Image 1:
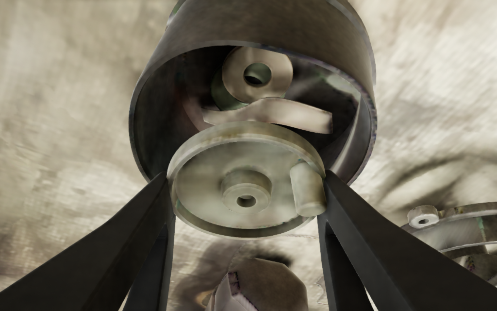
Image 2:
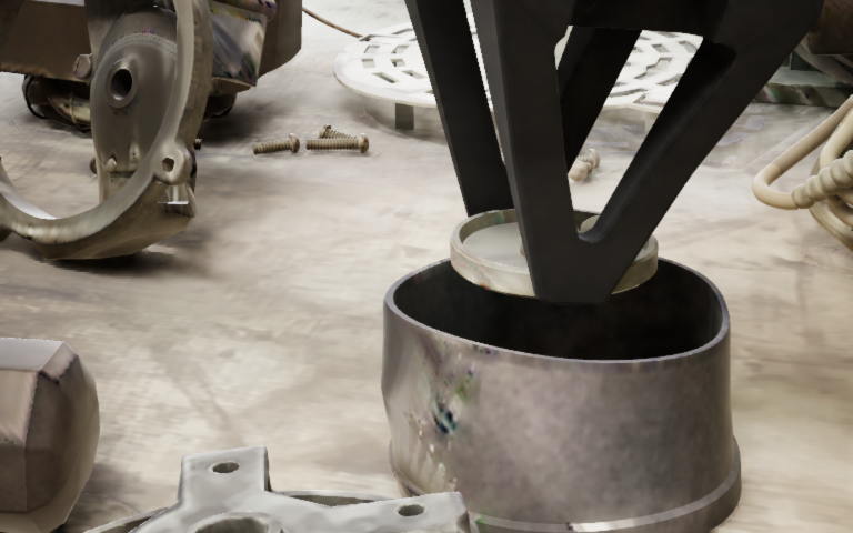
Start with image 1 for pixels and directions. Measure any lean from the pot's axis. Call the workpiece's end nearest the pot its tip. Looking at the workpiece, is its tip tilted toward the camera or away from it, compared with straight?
toward

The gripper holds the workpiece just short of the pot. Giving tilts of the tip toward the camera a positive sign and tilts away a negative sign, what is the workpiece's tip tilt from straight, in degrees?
+2°

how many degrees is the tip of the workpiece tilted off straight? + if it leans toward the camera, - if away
+2°

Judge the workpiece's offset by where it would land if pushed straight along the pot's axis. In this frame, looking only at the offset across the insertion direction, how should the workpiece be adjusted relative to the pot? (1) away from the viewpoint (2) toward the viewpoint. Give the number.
2
